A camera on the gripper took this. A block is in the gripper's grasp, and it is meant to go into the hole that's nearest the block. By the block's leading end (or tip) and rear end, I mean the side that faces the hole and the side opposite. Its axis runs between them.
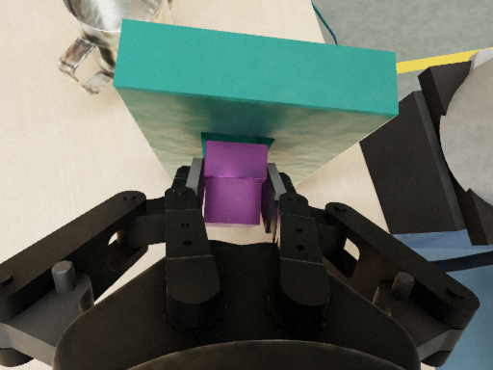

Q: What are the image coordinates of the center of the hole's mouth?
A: (233,155)
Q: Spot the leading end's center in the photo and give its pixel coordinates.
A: (232,158)
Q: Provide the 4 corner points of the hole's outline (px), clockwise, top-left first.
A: (200,131), (275,138), (255,171), (203,167)
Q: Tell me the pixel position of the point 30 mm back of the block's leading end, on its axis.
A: (230,209)
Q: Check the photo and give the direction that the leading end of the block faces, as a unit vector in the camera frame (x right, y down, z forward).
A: [0.04, -0.98, 0.17]
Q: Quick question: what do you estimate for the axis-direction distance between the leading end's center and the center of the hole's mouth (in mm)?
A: 1.0 mm
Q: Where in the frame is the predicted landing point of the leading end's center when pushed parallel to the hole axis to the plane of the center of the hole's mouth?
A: (232,156)
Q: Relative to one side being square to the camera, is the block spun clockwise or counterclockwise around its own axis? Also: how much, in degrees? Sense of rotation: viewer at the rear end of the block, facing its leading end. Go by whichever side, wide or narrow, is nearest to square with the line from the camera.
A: clockwise, 3°
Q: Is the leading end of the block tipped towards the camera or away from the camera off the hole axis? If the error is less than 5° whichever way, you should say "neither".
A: neither
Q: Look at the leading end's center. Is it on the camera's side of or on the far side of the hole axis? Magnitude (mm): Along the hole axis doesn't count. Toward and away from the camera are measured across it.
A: far side, 2.8 mm
